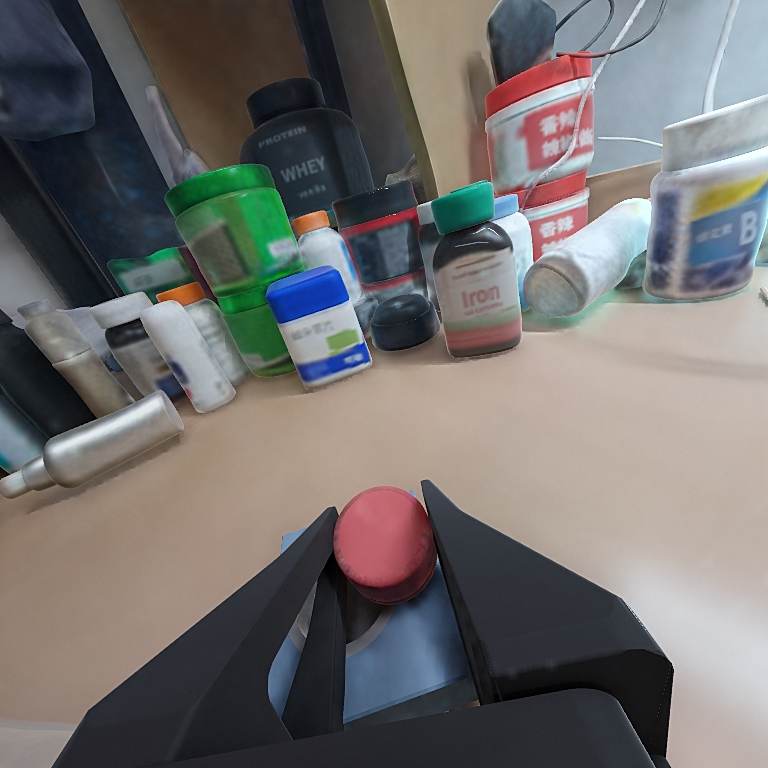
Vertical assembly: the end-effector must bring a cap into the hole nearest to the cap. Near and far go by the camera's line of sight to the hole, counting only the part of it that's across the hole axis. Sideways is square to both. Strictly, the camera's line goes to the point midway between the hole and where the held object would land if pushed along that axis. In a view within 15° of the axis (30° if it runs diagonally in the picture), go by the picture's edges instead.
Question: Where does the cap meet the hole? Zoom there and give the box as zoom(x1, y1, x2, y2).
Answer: zoom(240, 420, 550, 730)
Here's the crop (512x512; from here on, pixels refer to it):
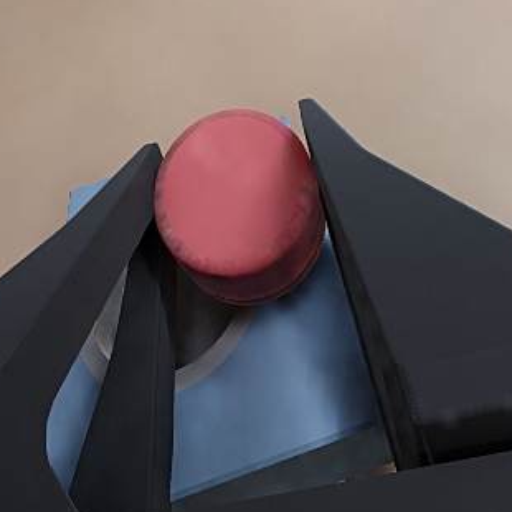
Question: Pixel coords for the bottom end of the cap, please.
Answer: (249, 215)
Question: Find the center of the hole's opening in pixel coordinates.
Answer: (168, 279)
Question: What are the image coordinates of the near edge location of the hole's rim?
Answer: (201, 356)
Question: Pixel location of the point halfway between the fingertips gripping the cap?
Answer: (234, 145)
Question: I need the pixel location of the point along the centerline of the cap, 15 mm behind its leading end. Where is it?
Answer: (233, 187)
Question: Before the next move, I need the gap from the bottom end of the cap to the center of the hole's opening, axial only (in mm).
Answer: 5.6 mm
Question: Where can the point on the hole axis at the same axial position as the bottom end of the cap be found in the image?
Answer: (159, 264)
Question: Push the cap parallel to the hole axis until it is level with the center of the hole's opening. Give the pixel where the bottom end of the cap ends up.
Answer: (256, 231)
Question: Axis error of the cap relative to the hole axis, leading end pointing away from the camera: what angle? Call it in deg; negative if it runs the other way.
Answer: +14.9
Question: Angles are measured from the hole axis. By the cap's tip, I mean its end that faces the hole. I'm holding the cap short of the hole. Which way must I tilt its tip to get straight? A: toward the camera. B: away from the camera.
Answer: A
